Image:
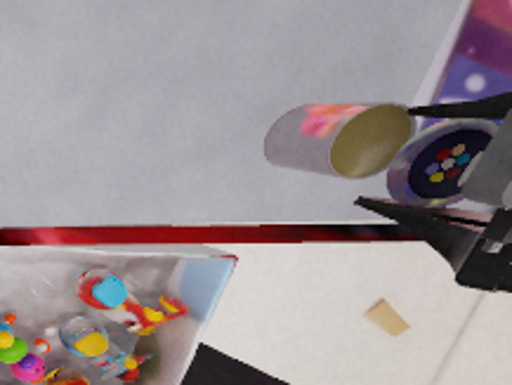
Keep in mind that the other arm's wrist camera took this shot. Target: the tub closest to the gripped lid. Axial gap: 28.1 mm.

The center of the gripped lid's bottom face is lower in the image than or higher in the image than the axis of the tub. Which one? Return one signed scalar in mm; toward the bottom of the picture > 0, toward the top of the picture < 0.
+8.2
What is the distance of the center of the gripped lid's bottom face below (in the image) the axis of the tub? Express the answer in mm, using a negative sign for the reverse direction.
+8.2
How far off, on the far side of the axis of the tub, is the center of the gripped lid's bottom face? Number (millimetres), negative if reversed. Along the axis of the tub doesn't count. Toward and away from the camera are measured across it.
+10.7
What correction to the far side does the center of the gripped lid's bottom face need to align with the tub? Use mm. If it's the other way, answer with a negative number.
-10.7
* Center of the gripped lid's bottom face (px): (439, 163)
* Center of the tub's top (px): (371, 142)
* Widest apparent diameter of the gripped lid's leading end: 120 px
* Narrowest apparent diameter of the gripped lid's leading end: 73 px
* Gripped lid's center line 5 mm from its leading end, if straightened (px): (450, 164)
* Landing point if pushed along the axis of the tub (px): (382, 158)
